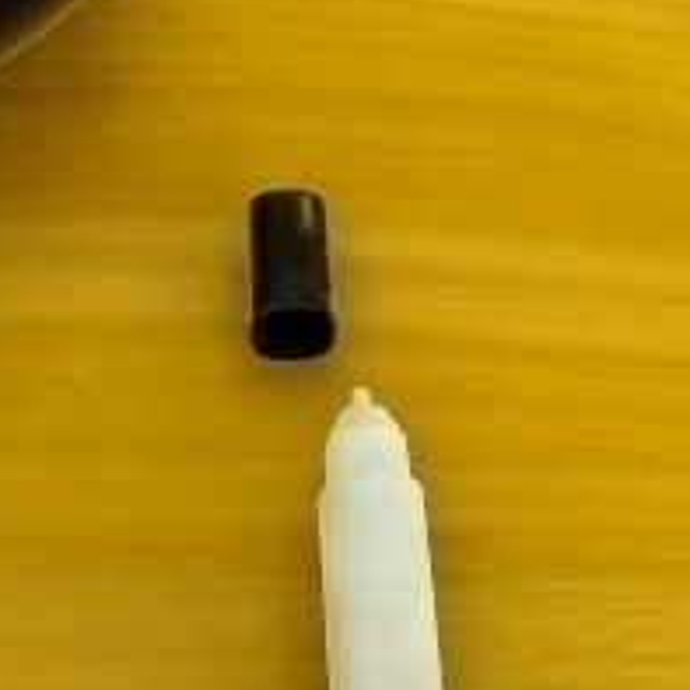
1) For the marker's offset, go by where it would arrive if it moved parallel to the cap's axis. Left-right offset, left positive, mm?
-12 mm

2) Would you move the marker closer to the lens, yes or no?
No

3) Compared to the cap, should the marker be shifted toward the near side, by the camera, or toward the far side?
Toward the far side, 9 mm.
